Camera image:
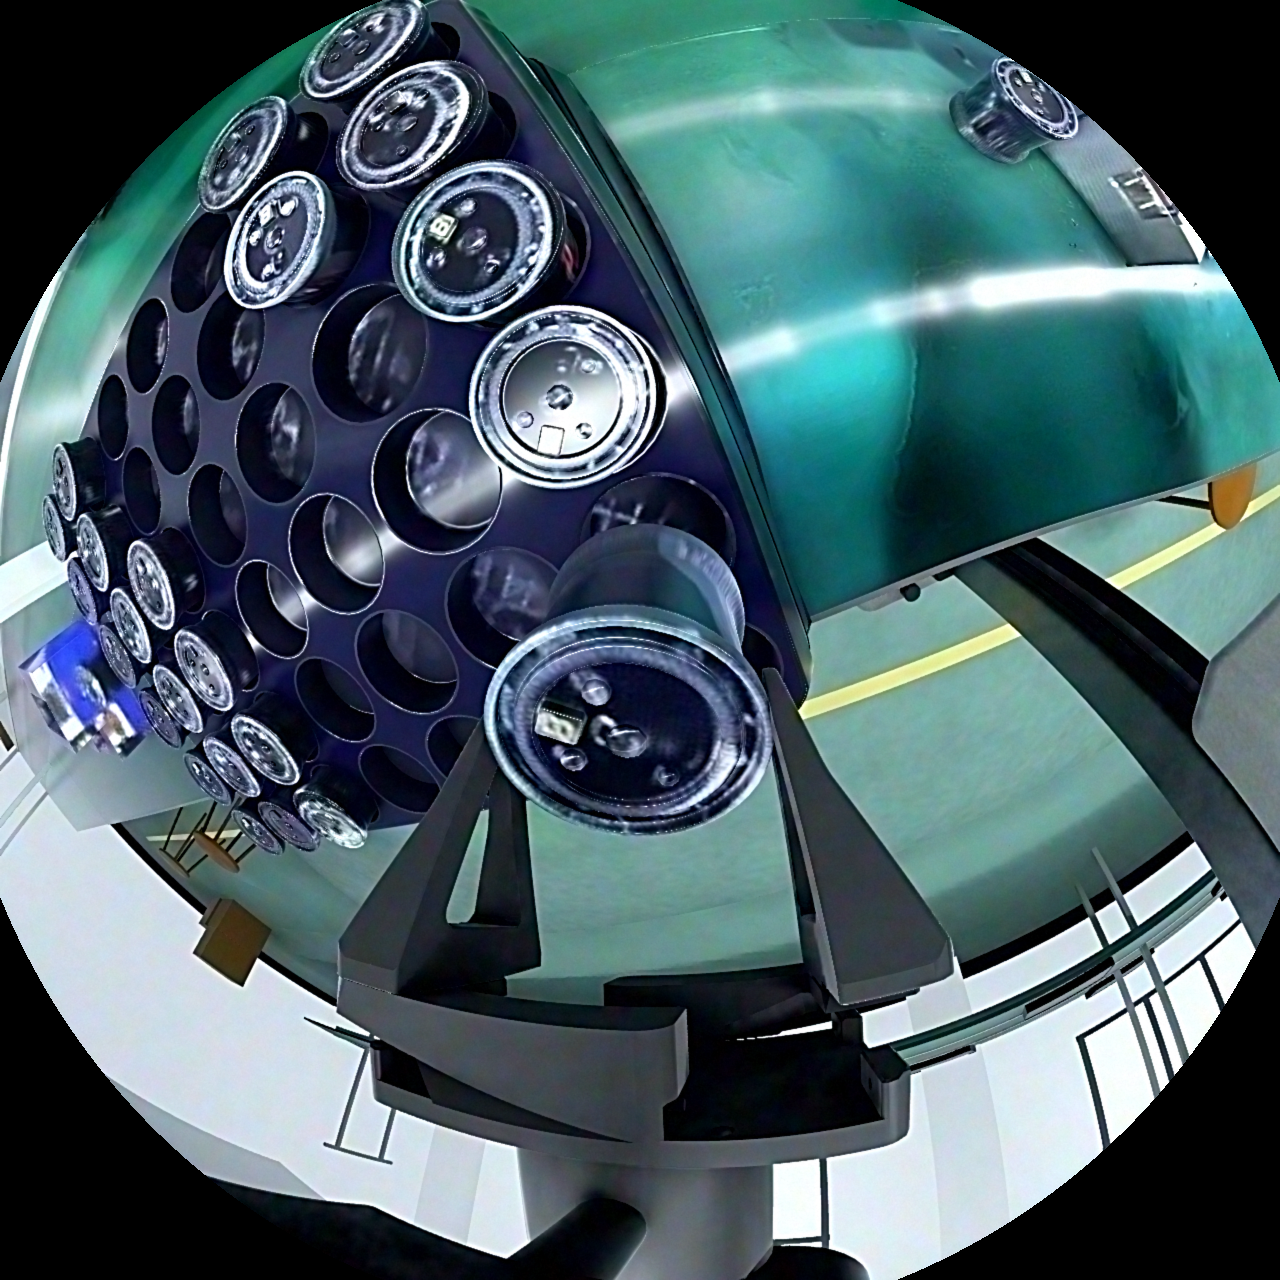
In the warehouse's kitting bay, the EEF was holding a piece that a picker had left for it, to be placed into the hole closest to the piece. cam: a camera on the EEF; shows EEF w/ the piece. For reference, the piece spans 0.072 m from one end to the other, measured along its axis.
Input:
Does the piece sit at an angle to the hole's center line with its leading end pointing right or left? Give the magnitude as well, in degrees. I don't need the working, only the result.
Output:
1° right

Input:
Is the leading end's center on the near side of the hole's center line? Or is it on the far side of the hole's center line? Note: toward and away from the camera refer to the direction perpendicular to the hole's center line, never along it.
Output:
far side

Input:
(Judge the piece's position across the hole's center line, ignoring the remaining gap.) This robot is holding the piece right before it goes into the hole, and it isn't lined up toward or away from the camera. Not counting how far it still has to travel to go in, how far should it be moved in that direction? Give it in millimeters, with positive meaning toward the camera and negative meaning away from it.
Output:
+5 mm
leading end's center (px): (645,614)
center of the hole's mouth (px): (654,550)
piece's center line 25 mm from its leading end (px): (640,649)
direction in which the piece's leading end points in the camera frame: [0.08, -0.50, 0.86]
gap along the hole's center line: 56 mm
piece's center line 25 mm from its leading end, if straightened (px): (641,649)
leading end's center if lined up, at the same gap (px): (649,601)
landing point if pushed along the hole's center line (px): (652,561)
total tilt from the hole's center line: 1°
